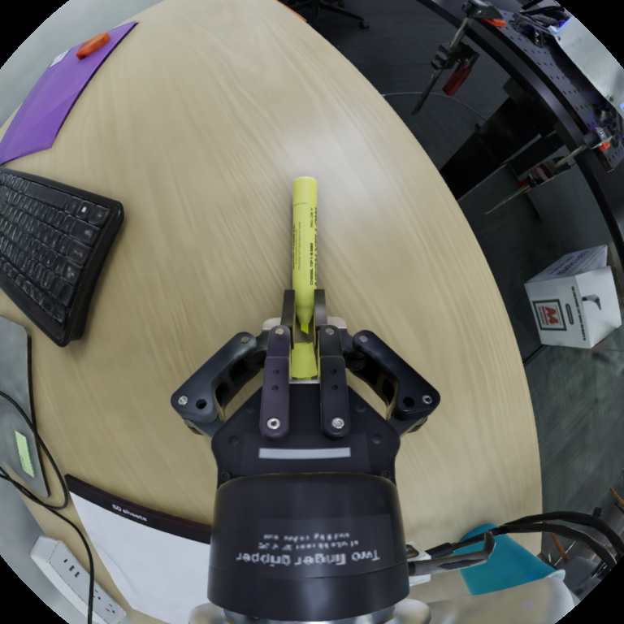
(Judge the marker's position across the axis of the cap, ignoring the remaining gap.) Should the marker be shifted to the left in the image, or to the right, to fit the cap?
It should be shifted to the left.
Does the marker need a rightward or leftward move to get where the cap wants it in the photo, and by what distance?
Leftward, 2.9 mm
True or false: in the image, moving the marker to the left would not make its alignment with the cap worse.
True
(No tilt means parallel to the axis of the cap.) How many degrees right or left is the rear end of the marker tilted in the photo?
3° right.
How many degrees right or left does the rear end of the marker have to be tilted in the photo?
3° left.
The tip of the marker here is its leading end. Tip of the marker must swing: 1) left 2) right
2
